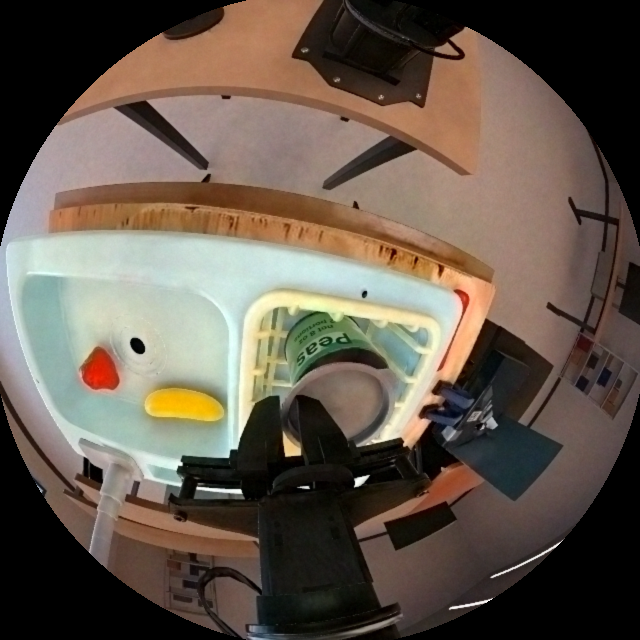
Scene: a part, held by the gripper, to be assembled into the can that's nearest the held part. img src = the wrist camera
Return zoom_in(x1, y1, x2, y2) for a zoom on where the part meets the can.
zoom_in(190, 240, 430, 480)
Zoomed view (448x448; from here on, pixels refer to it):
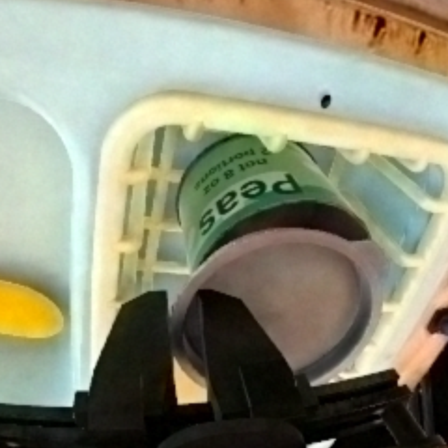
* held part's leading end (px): (273, 309)
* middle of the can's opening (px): (287, 280)
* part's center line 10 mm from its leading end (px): (281, 328)
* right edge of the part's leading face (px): (357, 271)
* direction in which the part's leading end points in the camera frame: [-0.17, -0.25, 0.95]
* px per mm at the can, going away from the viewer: 2.1
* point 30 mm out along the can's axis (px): (318, 346)
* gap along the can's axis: 10.4 mm
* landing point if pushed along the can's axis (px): (265, 288)
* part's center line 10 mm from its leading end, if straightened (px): (282, 332)
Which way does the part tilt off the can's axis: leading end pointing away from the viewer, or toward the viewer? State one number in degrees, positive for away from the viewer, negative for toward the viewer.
9.1
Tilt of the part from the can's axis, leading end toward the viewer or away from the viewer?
away
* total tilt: 9.1 deg
